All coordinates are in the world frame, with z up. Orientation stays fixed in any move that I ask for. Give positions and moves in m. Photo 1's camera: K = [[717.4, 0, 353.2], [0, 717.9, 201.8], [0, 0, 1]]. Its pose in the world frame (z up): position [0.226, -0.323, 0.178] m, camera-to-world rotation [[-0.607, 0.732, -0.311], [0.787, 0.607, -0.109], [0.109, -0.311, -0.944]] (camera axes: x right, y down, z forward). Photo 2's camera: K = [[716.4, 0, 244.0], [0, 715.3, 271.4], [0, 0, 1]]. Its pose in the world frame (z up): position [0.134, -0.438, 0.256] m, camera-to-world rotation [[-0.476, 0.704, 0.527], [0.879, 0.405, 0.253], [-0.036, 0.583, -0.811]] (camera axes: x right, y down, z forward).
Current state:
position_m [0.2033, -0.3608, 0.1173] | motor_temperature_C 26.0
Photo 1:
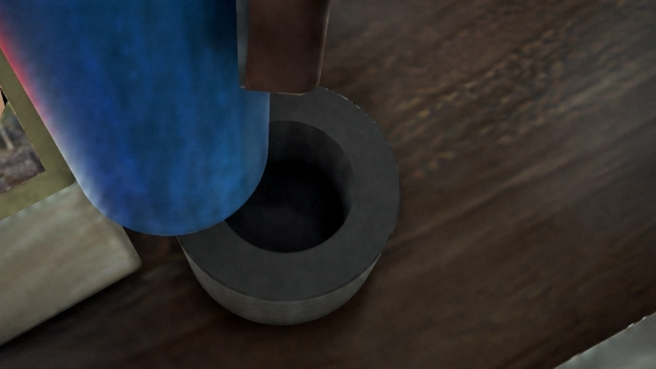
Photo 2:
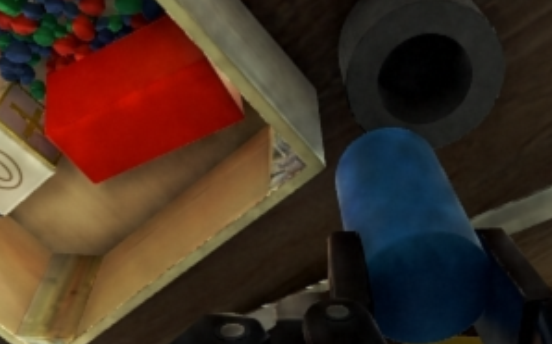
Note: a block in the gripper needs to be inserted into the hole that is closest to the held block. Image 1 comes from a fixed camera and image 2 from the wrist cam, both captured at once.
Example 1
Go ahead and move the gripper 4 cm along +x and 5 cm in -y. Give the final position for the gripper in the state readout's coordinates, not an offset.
[0.2433, -0.4108, 0.1173]
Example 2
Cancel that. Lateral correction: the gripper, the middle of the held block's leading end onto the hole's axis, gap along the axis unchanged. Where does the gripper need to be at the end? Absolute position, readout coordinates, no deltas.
[0.1850, -0.3526, 0.1173]
